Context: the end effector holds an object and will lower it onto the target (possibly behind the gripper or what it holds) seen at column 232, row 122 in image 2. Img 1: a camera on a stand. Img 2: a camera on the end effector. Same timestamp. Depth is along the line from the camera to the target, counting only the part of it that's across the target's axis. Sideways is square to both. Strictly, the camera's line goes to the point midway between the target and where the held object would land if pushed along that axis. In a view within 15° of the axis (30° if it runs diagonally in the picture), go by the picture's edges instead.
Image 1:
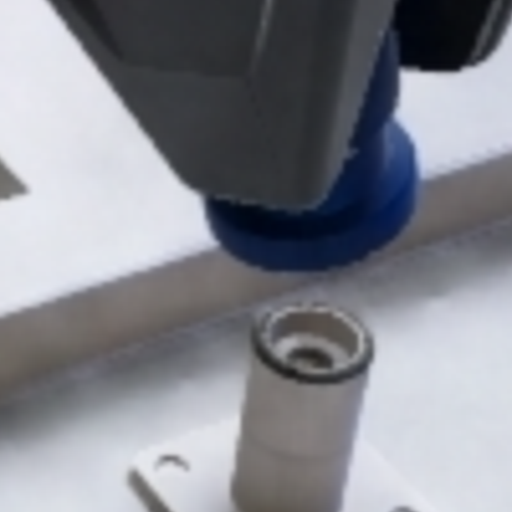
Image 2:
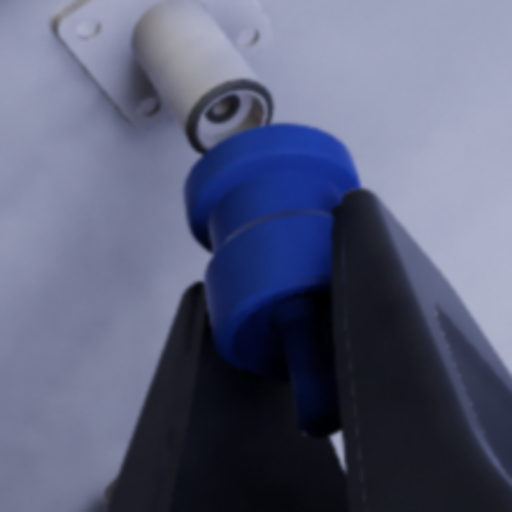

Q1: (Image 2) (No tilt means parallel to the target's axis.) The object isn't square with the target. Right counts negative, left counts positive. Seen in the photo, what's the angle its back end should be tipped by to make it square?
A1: -16°

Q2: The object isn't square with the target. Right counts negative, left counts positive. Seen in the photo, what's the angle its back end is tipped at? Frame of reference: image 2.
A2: 16°

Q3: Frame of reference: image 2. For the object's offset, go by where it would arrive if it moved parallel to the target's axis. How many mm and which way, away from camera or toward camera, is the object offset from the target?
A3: 2 mm toward the camera.

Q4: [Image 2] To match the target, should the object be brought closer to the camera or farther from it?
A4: Farther
